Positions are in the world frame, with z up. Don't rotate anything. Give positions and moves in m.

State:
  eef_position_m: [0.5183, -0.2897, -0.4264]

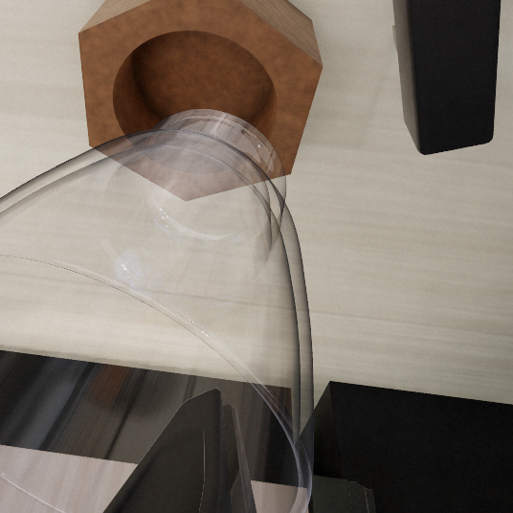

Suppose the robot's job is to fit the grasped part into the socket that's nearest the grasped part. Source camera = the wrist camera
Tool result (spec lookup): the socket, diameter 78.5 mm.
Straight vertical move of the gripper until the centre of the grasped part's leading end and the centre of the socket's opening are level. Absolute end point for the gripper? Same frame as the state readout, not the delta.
[0.5183, -0.2897, -0.4678]
